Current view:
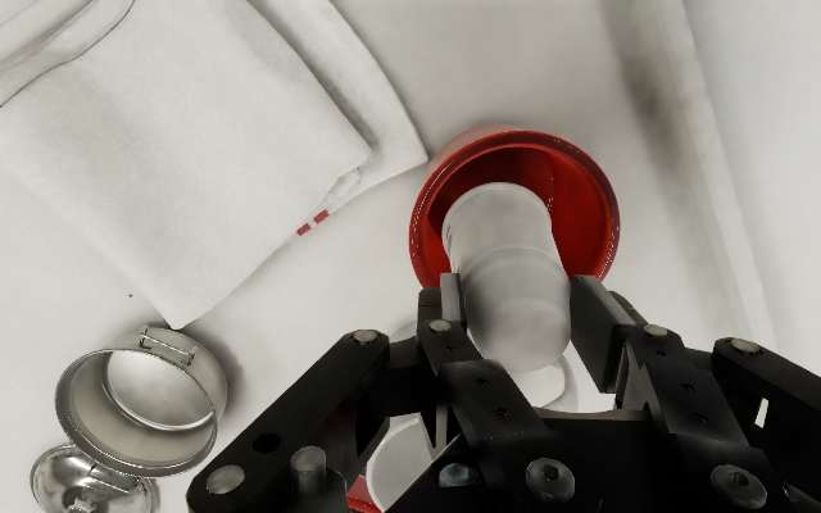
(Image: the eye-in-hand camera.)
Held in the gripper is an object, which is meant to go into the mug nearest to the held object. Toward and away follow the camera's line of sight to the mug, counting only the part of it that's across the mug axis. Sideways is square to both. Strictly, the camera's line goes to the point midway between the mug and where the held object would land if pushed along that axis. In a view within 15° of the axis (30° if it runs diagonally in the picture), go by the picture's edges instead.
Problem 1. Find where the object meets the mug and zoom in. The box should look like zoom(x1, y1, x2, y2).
zoom(290, 20, 670, 400)
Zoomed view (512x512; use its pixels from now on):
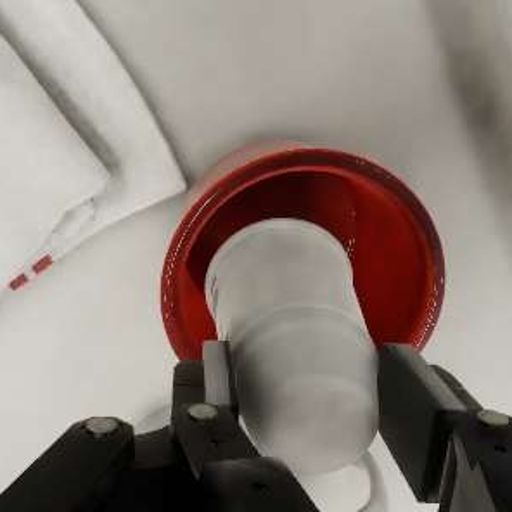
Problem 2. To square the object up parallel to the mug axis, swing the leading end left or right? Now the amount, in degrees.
5° left
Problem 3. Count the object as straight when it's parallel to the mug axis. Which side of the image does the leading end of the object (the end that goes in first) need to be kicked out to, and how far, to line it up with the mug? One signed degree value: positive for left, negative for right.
5°
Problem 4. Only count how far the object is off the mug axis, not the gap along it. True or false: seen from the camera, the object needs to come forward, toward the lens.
False
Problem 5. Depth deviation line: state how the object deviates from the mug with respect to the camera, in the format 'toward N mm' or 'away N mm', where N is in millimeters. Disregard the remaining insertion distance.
toward 8 mm
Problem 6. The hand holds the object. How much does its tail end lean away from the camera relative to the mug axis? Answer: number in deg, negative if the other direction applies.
7
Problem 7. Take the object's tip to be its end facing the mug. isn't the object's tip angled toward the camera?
yes
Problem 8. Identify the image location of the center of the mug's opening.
(300, 295)
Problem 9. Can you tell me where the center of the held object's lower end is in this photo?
(277, 285)
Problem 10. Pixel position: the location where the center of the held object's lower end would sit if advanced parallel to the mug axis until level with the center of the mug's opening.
(275, 280)
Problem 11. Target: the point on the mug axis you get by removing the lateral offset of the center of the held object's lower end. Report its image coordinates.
(303, 299)
